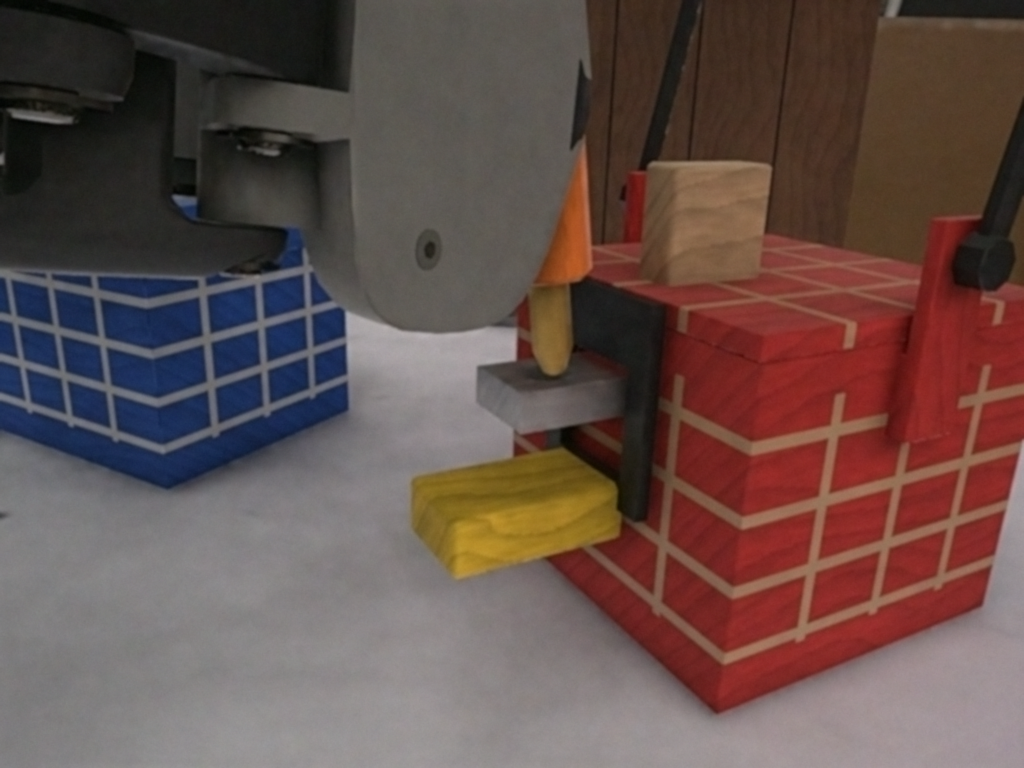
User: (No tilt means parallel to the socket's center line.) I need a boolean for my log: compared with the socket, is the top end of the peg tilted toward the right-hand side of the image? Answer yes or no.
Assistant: no

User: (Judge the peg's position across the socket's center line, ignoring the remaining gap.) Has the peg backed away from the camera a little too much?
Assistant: No

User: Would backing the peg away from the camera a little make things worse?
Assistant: No

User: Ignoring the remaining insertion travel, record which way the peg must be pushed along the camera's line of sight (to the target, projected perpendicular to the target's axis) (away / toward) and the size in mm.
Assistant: Away, 8.3 mm

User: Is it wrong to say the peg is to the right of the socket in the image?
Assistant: No

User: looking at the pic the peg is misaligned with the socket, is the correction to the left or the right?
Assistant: to the left

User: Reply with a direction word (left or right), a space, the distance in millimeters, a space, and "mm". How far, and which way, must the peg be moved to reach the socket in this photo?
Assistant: left 1.6 mm
